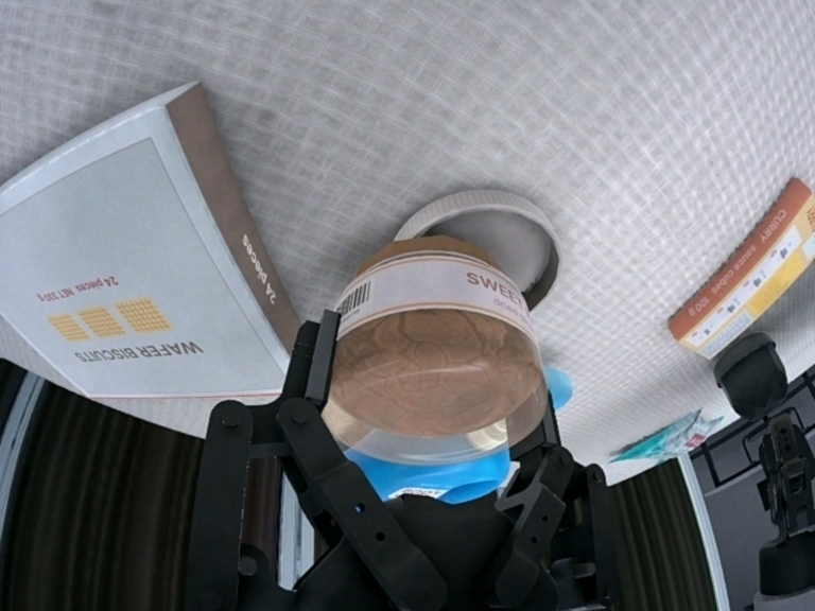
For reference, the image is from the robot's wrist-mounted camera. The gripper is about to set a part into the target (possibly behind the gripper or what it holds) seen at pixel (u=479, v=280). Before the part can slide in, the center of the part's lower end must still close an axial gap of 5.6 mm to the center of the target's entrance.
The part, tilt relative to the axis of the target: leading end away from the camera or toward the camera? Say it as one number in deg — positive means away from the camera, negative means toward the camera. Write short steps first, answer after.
If it were straight, the part would be seen about 48° from end-on
It's seen about 44° from end-on
Its tail end leans 48 - 44 = 4° toward the camera, so its leading end points away from the camera
Final answer: 4
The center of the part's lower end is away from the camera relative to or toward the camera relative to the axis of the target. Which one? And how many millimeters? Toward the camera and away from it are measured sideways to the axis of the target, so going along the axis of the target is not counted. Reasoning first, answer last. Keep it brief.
Leading end at x=429, y=304, target at x=479, y=280
Gap along the axis ≈ 5.6 mm
Pushed straight in, it lands at x=428, y=295
Its miss has a component of 4.8 px away from the camera
Scale that way ≈ 1.5 px/mm
Offset = 4.8 / 1.5 = 3.2 mm
Final answer: 3.2 mm away
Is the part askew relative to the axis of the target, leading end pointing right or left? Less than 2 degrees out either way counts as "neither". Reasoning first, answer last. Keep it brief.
Leading end at x=429, y=304
50 mm back along its center line: x=434, y=398
If it were straight, that would be at x=442, y=401
The difference has a component of 6.4 px left
At about 2.67 px/mm, that's 6.4 / 2.67 = 2.4 mm
Its tail end leans asin(2.4 / 50) = 3° that way, so its leading end points right
Final answer: right
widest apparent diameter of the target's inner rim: 166 px
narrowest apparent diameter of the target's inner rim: 119 px
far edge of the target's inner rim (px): x=485, y=331
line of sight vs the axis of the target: 46 degrees
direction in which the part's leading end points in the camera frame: [0.01, -0.69, 0.72]
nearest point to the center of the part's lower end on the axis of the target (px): x=481, y=289
